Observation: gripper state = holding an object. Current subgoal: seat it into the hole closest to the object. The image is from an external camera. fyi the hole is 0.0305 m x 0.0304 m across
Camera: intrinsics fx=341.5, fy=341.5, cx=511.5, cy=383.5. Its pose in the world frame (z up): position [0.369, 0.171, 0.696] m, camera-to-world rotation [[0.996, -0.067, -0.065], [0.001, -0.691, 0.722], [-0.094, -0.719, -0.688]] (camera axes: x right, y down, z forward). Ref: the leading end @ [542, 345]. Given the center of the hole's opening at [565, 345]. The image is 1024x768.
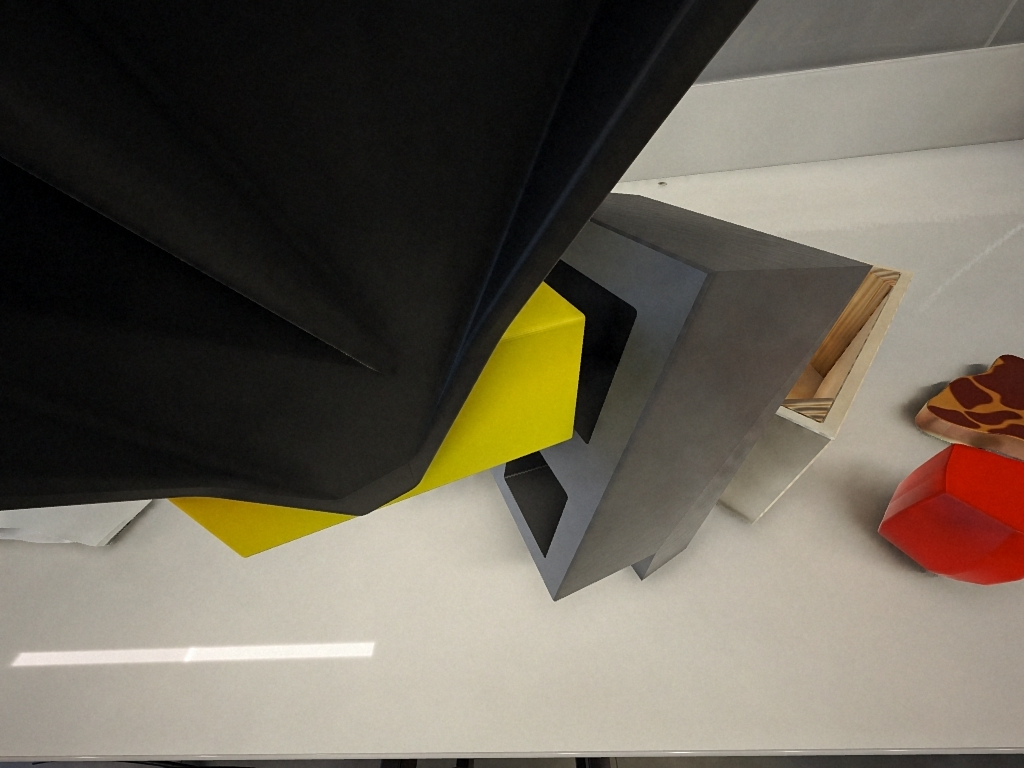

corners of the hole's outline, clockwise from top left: [544, 248], [638, 310], [587, 445], [523, 364]
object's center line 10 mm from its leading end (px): [498, 358]
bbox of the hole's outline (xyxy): [523, 248, 638, 445]
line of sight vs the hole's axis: 56.6°
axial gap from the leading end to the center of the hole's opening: 4.6 mm
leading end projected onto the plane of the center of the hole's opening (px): [561, 343]
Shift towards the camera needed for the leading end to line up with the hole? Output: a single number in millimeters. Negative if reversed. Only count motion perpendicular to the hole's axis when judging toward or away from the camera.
1.5
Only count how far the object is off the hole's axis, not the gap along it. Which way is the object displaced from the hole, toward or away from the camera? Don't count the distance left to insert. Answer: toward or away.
away
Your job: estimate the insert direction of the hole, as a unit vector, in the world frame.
[0.88, 0.40, -0.25]
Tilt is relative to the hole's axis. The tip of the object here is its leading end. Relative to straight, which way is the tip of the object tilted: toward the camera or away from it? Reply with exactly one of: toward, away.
toward
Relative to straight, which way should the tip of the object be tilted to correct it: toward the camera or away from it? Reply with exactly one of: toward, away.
away
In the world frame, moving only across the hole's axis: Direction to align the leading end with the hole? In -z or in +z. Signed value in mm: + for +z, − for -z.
0.5
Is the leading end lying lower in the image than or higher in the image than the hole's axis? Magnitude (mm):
0.5 mm higher
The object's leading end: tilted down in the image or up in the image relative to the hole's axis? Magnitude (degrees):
7.9° up
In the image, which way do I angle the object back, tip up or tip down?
Tip down
